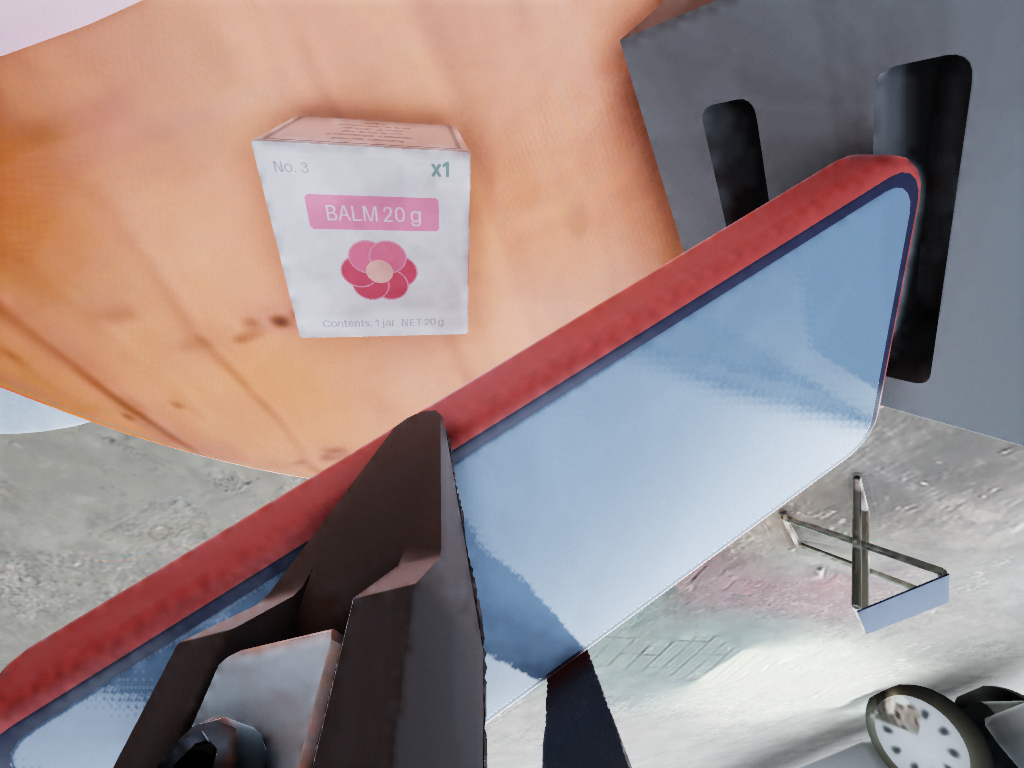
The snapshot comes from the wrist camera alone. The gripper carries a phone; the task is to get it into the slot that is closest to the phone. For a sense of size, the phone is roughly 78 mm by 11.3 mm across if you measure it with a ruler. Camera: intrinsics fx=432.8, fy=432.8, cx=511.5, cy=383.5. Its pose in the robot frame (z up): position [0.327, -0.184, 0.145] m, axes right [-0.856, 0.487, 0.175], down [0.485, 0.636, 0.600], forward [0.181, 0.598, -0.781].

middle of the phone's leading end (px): (874, 314)
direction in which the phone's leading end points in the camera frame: [0.84, -0.52, 0.14]
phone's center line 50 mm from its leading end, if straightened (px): (751, 478)
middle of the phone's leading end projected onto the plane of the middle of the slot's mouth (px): (891, 292)

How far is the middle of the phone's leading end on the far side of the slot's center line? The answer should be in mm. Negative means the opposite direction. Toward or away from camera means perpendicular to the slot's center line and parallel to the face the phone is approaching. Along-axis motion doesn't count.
10

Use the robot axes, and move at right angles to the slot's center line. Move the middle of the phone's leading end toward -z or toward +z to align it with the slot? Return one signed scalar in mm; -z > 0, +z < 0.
-2

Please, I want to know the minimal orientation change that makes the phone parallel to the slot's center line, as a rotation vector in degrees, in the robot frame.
[-4, -12, 8]

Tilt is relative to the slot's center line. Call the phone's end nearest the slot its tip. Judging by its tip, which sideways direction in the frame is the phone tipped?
Right

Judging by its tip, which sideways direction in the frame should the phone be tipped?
Left

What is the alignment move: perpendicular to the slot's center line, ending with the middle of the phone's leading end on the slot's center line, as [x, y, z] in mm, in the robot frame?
[-1.1, -9.6, 2.2]

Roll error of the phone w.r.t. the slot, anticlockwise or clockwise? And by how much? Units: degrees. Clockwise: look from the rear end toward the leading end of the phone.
clockwise, 1°
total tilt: 15°
